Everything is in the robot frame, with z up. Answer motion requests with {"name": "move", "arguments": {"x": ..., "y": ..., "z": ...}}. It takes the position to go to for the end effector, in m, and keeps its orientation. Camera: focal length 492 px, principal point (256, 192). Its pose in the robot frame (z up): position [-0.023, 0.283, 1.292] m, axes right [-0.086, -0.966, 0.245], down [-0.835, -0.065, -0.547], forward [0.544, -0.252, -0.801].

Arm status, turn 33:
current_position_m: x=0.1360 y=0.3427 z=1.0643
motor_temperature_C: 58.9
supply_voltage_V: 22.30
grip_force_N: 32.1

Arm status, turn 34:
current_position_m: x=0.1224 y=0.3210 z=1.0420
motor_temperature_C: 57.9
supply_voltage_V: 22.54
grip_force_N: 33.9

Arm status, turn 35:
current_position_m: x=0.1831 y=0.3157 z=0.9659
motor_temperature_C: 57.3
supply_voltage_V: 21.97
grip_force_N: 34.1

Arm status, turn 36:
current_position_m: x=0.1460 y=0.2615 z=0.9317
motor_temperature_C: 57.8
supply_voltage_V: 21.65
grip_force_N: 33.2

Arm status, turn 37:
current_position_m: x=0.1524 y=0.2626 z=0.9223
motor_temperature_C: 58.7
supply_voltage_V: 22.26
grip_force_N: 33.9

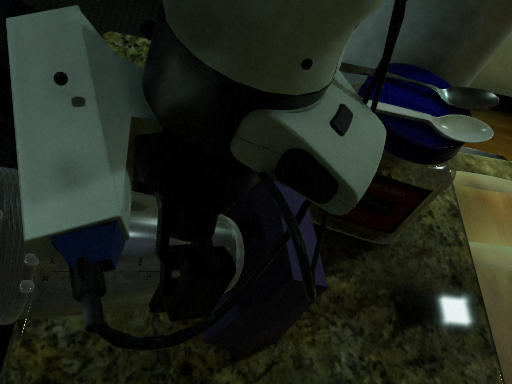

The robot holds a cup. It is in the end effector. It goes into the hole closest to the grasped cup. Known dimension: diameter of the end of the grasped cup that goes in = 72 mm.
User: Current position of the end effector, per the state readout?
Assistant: x=0.1524 y=0.2626 z=0.9223
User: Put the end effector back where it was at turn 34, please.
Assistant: {"name": "move", "arguments": {"x": 0.1224, "y": 0.3210, "z": 1.0420}}
